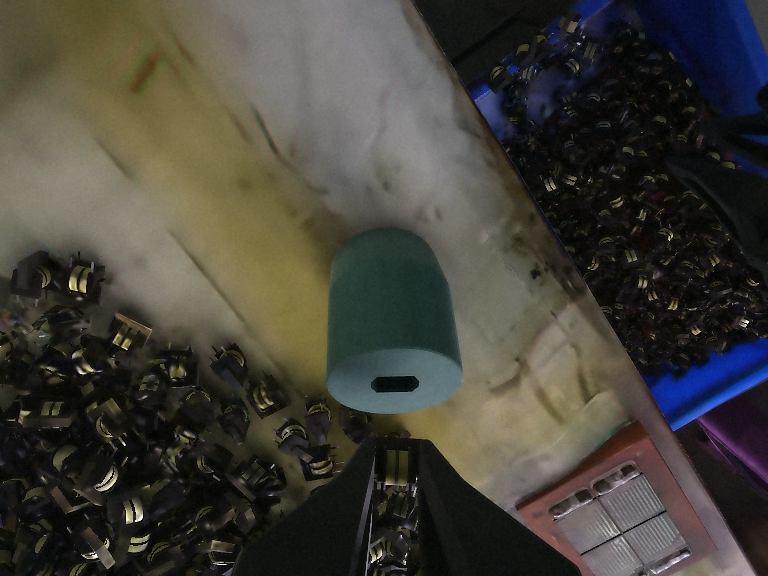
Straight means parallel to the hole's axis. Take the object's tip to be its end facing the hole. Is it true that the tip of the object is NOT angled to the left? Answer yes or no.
yes

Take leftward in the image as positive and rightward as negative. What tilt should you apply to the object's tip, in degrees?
5°

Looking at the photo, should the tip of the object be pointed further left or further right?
It should be pointed further left.

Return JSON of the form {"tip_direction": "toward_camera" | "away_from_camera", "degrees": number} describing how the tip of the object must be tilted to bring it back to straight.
{"tip_direction": "away_from_camera", "degrees": 4}

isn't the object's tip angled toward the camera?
yes

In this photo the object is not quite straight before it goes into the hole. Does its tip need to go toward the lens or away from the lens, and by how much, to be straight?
Away from the lens, 4°

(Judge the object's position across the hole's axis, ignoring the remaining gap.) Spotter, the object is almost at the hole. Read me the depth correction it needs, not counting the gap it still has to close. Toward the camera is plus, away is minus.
+5 mm

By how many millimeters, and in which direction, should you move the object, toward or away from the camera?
5 mm toward the camera

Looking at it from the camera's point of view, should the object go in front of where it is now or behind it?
front
